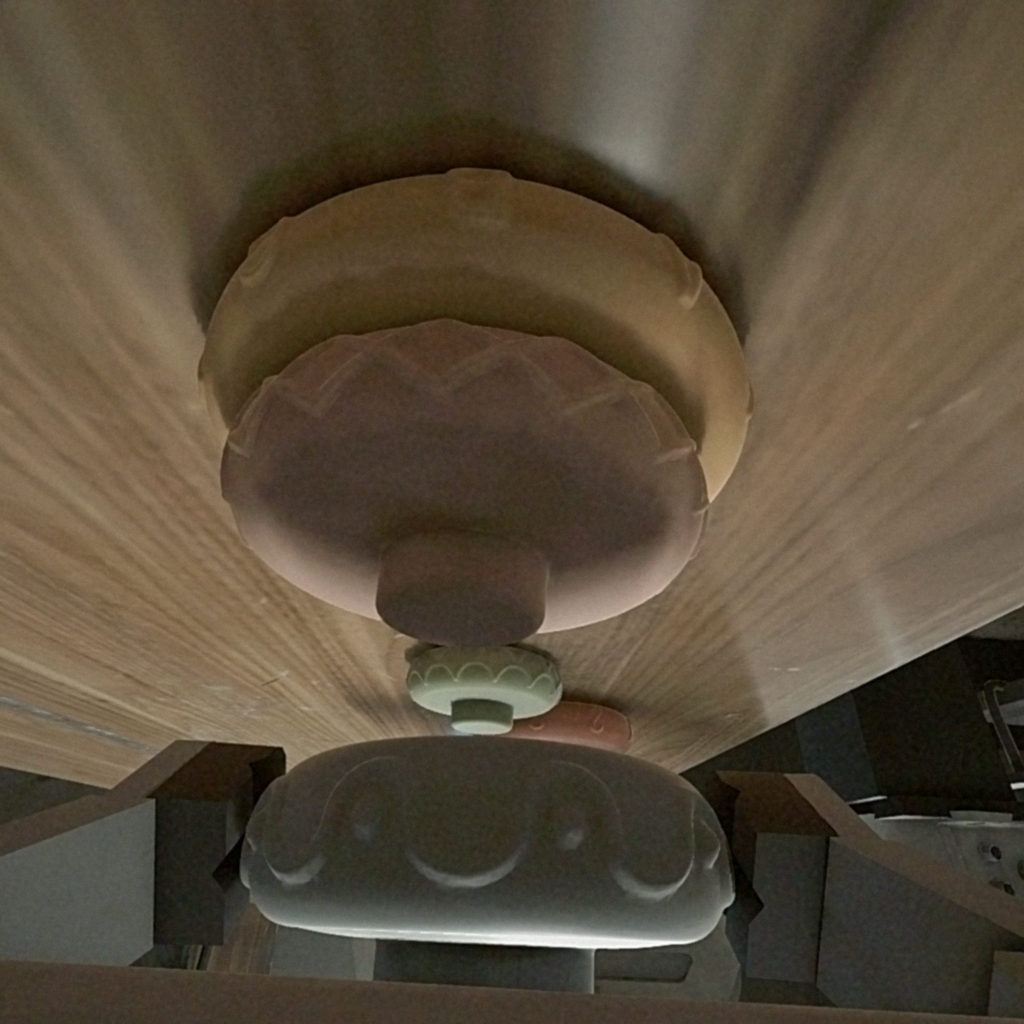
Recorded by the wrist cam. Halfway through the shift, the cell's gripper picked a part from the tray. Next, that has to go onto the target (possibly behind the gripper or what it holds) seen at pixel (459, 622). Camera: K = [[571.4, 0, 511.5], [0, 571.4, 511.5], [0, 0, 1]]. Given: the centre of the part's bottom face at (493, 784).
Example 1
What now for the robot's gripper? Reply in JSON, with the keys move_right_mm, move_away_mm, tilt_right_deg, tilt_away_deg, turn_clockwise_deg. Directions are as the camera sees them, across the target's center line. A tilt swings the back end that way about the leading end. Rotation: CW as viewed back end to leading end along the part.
{"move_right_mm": -6.7, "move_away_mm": -6.9, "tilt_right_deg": 0, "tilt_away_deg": 5, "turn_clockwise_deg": 0}
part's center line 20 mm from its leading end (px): (484, 962)
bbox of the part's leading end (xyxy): [294, 727, 692, 817]
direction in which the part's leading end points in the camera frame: [0.04, -0.80, 0.60]
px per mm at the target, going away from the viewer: 2.4
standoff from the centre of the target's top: 21.2 mm
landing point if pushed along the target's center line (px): (501, 640)
